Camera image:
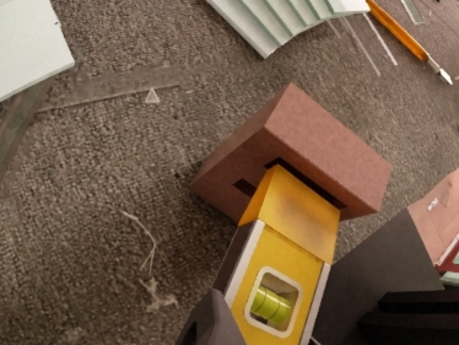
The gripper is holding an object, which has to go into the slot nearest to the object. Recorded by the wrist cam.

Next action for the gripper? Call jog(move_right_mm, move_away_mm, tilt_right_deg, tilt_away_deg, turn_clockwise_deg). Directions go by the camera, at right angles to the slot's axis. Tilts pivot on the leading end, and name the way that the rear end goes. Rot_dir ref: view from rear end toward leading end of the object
jog(-0.3, 1.6, -3, 7, -3)
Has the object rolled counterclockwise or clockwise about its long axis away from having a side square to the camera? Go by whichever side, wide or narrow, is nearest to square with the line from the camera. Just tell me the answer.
Clockwise
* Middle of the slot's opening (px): (306, 186)
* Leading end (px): (305, 190)
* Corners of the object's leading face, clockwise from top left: (267, 169), (277, 162), (341, 210), (329, 215)
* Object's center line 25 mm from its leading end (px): (288, 237)
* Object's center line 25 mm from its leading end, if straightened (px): (284, 238)
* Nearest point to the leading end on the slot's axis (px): (303, 191)
